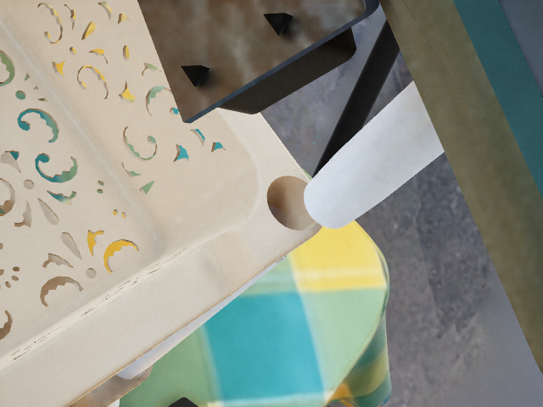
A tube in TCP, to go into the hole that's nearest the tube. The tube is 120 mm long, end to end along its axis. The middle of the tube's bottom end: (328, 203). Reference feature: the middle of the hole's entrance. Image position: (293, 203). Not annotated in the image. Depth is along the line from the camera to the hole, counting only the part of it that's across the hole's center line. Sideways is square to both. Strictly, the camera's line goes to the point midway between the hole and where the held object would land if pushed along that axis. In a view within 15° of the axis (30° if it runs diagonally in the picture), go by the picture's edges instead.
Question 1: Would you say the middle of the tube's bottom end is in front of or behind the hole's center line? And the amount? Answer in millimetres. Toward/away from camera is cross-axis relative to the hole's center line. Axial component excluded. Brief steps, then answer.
Leading end at (328, 203), hole at (293, 203)
Gap along the axis ≈ 8.0 mm
Pushed straight in, it lands at (314, 215)
Its miss has a component of 7.6 px away from the viewer
Scale that way ≈ 2.9 px/mm
Offset = 7.6 / 2.9 = 2.6 mm
Answer: 2.6 mm behind

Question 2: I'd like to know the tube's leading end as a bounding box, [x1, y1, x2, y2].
[302, 177, 353, 229]

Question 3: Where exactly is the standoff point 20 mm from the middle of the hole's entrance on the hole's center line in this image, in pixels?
(329, 171)

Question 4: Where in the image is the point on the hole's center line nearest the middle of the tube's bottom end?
(307, 191)
